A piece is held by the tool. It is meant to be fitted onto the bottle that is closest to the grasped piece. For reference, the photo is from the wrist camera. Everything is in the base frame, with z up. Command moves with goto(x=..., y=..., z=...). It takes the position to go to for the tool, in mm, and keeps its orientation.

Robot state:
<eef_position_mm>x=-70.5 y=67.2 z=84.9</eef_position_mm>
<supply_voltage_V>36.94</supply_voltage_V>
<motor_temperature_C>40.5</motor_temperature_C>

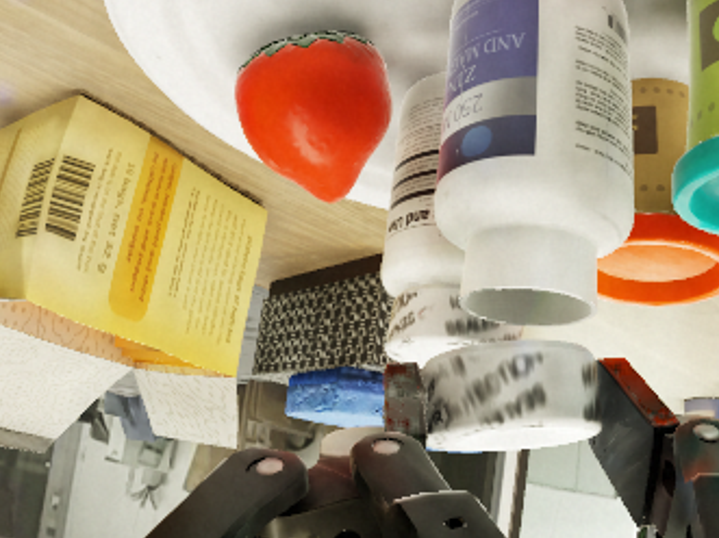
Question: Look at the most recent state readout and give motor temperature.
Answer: 40.5 C
